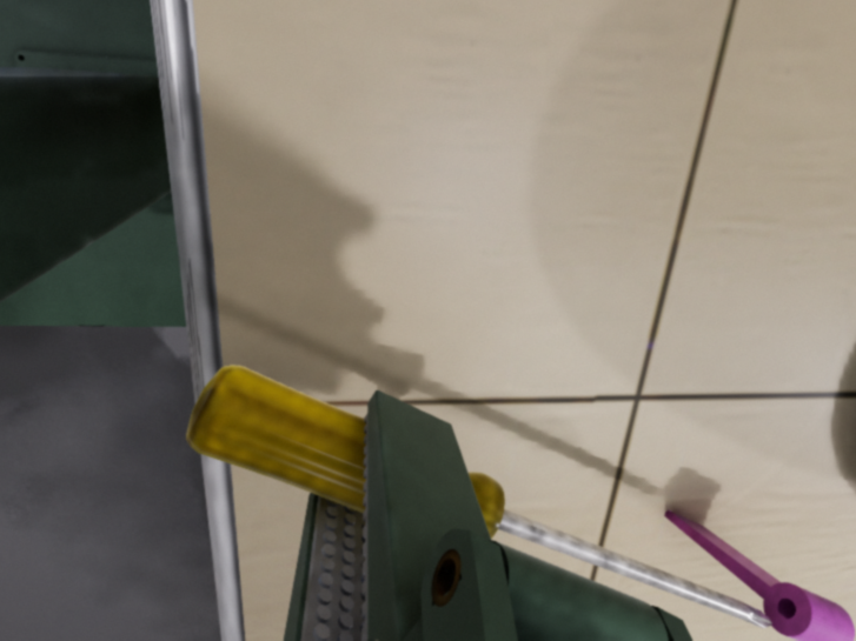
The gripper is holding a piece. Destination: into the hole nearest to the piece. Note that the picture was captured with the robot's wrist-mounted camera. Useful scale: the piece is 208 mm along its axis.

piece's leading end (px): (770, 623)
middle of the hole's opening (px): (786, 608)
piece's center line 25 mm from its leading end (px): (723, 604)
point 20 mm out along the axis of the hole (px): (749, 592)
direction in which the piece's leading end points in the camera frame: [0.84, 0.44, 0.32]
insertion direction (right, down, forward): [0.84, 0.44, 0.31]
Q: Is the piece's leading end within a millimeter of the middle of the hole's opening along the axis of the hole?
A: yes
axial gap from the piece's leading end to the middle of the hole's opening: 0.6 mm
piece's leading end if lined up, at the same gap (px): (785, 608)
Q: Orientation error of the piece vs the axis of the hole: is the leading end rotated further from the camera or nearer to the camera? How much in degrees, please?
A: 0°
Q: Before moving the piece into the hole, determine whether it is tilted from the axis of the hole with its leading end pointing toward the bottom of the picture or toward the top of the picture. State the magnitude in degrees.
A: 0°
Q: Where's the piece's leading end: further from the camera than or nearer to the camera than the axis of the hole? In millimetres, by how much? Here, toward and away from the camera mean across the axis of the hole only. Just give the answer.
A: further, 4.1 mm
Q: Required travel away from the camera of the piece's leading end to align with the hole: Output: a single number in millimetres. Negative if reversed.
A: -4.1
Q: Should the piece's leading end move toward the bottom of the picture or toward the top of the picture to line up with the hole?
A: up
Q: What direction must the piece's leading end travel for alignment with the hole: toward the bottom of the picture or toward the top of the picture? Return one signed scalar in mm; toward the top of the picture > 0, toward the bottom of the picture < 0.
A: +6.7
